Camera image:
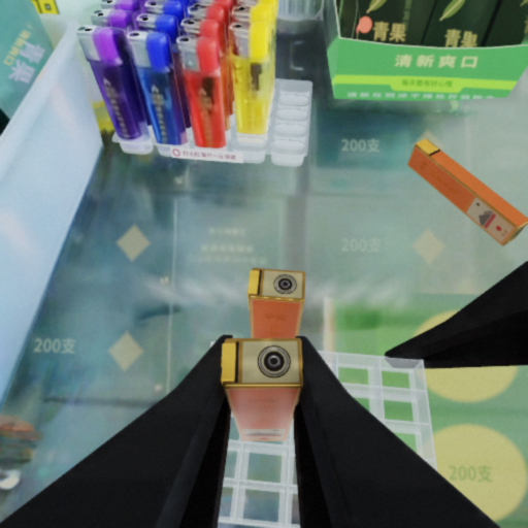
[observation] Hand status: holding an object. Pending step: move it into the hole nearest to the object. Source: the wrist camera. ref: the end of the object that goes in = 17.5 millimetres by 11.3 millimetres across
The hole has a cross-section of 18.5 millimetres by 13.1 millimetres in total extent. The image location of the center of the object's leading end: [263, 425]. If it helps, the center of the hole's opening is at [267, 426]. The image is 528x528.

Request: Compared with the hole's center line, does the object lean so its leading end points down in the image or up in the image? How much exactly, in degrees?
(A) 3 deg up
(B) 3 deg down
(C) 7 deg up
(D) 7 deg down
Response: A

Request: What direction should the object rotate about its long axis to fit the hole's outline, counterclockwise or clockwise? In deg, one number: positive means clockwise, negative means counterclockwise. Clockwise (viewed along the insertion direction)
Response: 6

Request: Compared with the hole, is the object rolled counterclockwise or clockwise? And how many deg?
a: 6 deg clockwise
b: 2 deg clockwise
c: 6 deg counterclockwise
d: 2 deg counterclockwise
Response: c

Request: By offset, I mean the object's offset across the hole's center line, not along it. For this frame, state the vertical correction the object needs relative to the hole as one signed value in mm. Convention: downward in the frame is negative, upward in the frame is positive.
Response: +2.5 mm
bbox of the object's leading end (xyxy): [241, 410, 286, 441]
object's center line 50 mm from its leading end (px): [263, 395]
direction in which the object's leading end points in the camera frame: [0.00, 0.51, 0.86]
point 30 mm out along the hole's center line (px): [268, 407]
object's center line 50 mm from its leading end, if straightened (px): [265, 386]
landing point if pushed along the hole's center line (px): [263, 432]
